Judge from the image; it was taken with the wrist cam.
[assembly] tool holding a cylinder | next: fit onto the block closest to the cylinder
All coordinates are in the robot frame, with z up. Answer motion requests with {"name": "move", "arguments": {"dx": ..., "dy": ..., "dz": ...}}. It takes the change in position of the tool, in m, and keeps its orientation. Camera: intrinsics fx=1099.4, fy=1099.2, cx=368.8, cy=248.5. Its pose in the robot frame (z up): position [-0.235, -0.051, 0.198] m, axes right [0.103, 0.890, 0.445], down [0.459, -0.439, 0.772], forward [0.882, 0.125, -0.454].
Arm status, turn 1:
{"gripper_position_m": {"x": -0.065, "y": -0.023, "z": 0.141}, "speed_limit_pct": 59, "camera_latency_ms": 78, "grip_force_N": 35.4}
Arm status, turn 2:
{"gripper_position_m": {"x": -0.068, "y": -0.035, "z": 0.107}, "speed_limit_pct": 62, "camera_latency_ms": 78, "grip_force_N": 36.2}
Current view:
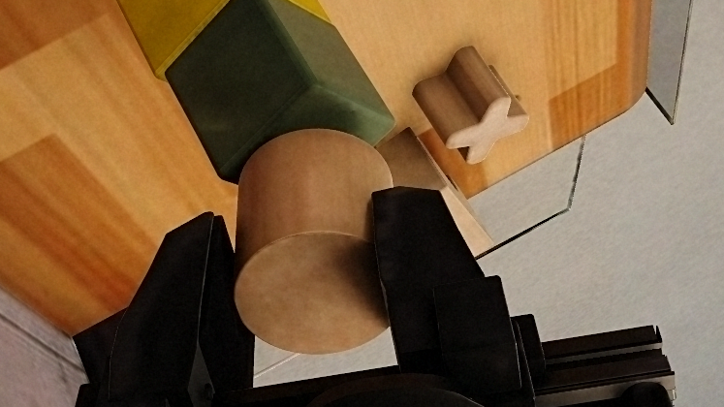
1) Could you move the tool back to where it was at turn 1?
{"name": "move", "arguments": {"dx": 0.003, "dy": 0.012, "dz": 0.034}}

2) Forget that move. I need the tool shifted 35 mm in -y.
{"name": "move", "arguments": {"dx": 0.000, "dy": -0.035, "dz": 0.000}}
